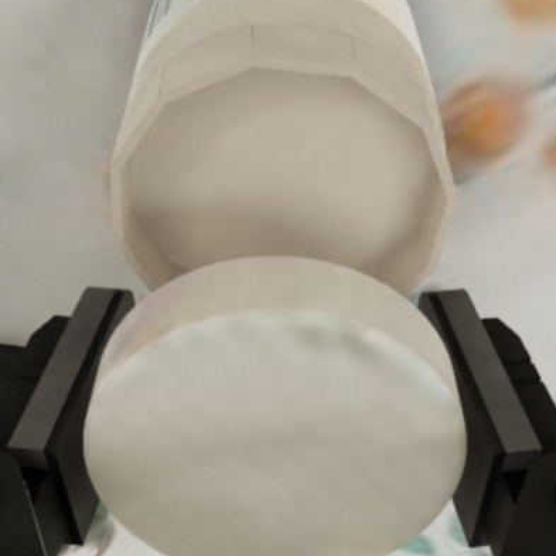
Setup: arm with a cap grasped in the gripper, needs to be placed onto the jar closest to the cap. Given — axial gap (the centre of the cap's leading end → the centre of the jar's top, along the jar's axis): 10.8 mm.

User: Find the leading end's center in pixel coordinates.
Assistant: (276, 407)
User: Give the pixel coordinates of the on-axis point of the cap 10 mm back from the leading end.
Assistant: (275, 453)
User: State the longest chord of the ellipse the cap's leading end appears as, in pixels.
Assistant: 358 px
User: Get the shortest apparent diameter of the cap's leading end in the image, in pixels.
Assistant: 267 px
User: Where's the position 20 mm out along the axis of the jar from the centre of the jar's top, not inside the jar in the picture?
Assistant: (283, 318)
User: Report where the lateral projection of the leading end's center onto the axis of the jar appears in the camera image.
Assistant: (283, 270)
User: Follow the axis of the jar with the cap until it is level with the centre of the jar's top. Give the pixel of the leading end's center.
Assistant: (276, 356)
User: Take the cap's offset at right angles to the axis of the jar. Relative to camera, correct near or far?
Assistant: Near
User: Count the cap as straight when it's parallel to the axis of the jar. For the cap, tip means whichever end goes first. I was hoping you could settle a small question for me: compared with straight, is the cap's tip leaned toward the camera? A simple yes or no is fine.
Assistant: No
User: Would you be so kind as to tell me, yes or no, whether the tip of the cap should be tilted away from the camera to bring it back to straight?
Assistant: No
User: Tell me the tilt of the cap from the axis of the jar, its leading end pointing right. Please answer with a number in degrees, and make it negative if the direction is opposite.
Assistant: 0
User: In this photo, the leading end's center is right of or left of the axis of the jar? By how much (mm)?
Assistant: Left, 1.0 mm
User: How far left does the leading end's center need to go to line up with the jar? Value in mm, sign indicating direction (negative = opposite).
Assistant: -1.0
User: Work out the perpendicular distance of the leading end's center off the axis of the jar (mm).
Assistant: 27.4 mm
